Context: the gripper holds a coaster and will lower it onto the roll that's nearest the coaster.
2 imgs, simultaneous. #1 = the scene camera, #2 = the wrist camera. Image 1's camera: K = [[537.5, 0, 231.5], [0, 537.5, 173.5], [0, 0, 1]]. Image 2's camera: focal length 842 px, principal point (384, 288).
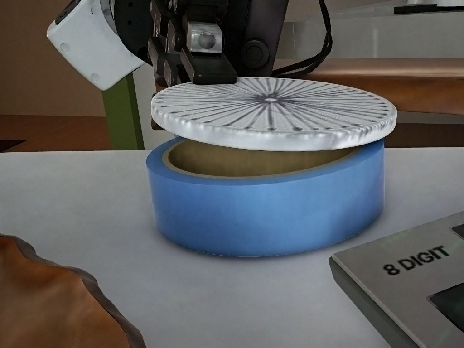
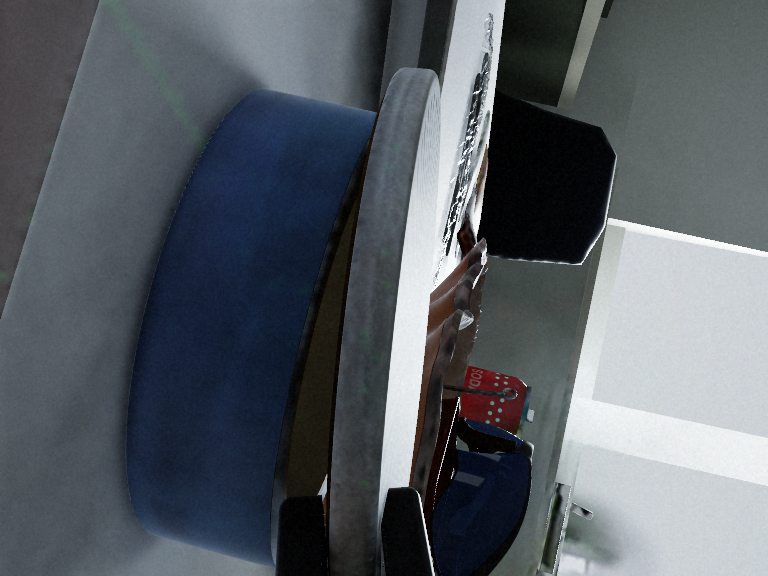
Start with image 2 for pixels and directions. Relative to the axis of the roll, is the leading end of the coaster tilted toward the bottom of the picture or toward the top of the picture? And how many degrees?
down, 8°

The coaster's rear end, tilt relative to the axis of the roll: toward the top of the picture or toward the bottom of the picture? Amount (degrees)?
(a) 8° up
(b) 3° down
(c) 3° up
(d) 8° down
a

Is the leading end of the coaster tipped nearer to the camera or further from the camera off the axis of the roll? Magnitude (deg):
0°

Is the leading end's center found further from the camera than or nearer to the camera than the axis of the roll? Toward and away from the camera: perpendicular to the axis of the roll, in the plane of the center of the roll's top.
nearer

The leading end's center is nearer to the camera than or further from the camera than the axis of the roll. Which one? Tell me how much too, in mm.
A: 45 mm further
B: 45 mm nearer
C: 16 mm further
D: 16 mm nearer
D
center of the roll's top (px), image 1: (263, 145)
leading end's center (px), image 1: (271, 116)
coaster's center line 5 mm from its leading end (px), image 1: (272, 105)
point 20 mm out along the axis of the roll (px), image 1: (258, 96)
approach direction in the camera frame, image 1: [0.10, 0.94, 0.31]
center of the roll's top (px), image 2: (344, 341)
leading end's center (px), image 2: (373, 341)
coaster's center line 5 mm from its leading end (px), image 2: (399, 344)
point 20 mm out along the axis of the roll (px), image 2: (436, 363)
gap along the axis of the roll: 8 mm
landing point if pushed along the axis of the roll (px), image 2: (334, 331)
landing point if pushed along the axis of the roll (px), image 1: (273, 134)
